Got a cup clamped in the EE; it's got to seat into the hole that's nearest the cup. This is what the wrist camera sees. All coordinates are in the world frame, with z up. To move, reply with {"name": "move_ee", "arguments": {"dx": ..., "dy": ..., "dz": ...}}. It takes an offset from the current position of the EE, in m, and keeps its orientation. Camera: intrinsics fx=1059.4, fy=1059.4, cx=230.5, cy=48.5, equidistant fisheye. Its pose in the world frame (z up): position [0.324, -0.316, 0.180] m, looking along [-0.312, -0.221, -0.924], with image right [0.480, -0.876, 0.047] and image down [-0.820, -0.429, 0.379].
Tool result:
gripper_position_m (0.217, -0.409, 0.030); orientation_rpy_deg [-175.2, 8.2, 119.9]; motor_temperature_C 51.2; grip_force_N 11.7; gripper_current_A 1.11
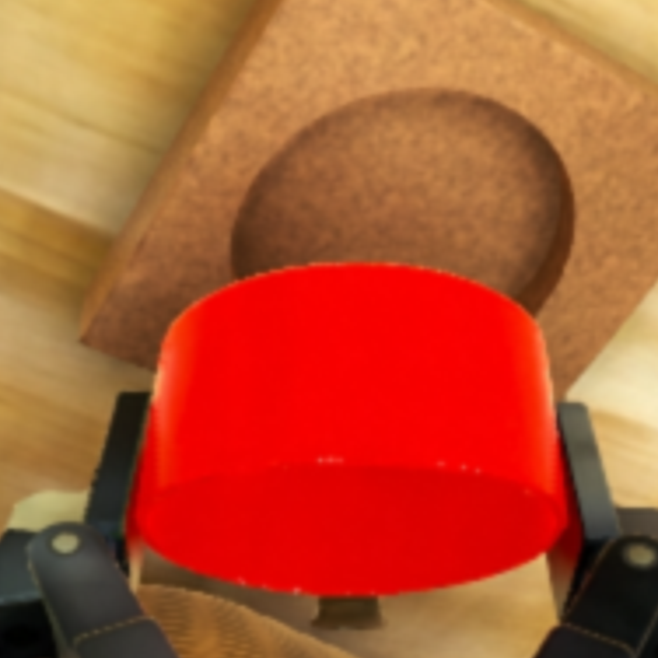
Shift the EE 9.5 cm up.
{"name": "move_ee", "arguments": {"dx": 0.000, "dy": 0.000, "dz": 0.095}}
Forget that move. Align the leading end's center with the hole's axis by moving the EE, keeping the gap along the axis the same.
{"name": "move_ee", "arguments": {"dx": 0.011, "dy": -0.011, "dz": 0.000}}
